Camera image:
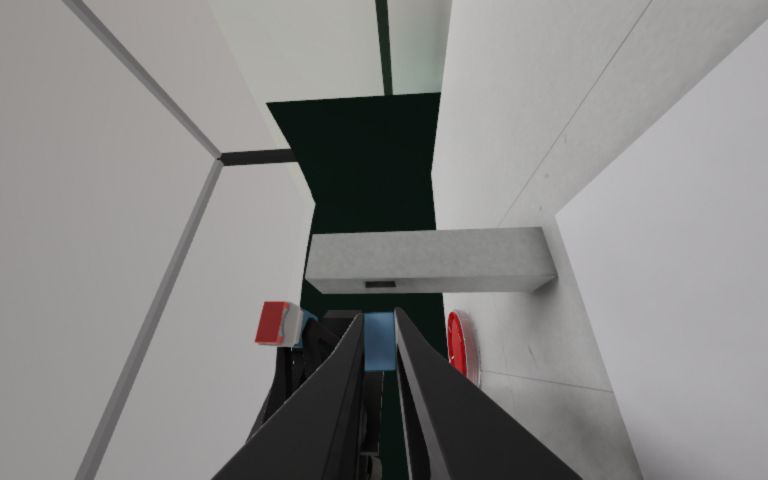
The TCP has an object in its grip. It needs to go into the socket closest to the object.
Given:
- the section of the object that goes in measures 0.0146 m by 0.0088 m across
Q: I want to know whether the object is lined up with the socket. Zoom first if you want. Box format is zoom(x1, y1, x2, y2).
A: zoom(340, 230, 490, 380)
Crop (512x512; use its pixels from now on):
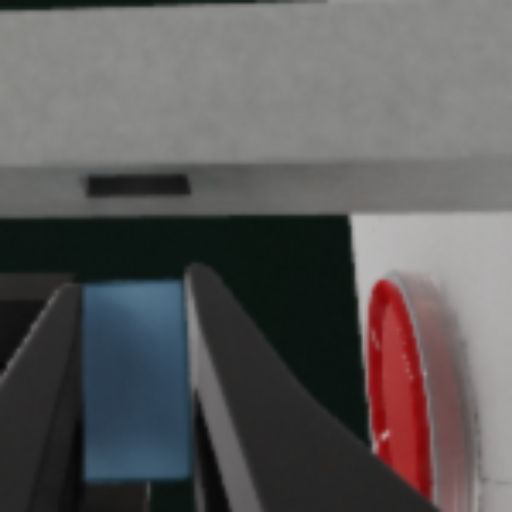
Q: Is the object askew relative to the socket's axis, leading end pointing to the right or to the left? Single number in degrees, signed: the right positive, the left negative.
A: -3
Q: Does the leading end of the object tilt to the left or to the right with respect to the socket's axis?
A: left
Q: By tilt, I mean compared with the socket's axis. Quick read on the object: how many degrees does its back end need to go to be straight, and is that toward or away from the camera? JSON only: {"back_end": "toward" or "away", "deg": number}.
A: {"back_end": "toward", "deg": 7}
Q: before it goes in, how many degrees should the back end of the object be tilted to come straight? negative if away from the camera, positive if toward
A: +7°
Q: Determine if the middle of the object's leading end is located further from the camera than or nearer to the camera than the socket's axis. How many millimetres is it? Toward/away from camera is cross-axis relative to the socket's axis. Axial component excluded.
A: nearer, 0.3 mm
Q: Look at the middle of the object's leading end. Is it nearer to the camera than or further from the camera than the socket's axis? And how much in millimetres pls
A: nearer, 0.3 mm
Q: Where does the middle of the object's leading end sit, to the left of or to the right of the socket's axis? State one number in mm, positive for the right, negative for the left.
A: +0.1
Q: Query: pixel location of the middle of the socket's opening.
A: (135, 186)
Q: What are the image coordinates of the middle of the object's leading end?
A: (133, 280)
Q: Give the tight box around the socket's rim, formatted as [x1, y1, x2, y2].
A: [75, 174, 191, 196]
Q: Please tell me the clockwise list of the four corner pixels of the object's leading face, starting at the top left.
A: (74, 279), (185, 275), (188, 280), (85, 284)
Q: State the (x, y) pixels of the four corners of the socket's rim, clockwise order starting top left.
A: (75, 175), (187, 174), (191, 195), (87, 196)
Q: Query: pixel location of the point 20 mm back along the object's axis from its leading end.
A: (137, 445)
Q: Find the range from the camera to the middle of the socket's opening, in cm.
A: 11.8 cm
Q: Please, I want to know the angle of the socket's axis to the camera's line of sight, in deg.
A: 72°
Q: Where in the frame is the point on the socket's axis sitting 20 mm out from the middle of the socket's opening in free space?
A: (131, 333)
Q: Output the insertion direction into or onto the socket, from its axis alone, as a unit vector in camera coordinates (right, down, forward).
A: [0.02, -0.88, 0.47]
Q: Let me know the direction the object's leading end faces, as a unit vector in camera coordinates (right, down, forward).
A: [-0.03, -0.93, 0.37]
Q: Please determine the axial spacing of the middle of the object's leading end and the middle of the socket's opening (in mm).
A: 13.2 mm
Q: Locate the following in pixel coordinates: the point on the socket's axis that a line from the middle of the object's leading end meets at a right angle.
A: (132, 280)
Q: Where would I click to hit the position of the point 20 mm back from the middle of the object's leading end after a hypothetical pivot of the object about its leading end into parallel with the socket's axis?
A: (128, 446)
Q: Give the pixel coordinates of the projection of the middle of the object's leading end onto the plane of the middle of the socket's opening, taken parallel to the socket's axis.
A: (135, 185)
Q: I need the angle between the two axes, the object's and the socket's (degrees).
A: 7°
